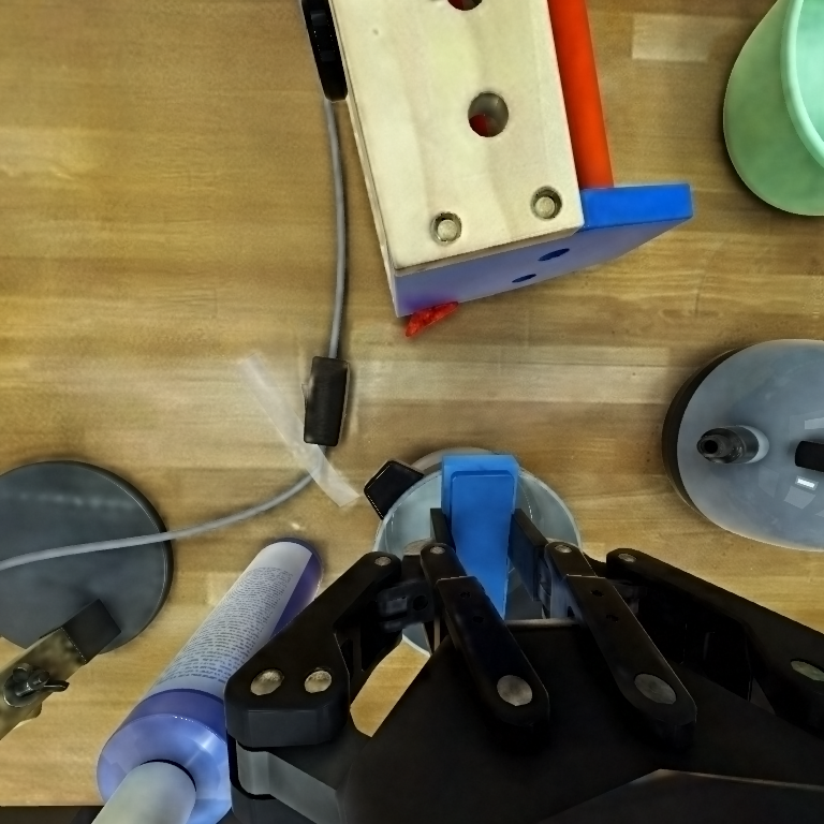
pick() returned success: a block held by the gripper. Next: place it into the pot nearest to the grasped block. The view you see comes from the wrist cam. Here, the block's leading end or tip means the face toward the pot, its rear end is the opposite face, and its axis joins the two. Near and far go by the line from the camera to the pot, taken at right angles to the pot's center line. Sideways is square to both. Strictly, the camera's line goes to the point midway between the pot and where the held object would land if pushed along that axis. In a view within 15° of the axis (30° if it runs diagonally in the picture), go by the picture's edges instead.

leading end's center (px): (472, 544)
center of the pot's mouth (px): (477, 567)
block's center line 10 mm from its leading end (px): (476, 559)
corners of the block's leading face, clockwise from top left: (441, 455), (512, 454), (497, 619), (438, 620)
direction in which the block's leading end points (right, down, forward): [-0.02, -0.30, 0.95]
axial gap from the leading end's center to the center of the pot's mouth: 28.7 mm
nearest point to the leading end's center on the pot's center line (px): (490, 599)
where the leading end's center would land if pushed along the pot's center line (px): (462, 520)
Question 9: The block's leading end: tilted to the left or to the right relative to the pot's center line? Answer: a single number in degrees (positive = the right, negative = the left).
4
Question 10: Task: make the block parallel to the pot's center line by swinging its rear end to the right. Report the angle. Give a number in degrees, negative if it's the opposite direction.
4
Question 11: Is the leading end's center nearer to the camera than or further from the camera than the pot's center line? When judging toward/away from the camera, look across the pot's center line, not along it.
nearer
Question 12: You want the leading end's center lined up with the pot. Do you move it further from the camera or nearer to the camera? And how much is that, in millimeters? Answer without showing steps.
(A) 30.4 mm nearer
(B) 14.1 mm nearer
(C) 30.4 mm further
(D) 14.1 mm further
C
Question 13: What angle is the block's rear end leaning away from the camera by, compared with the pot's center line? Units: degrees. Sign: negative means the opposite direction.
11
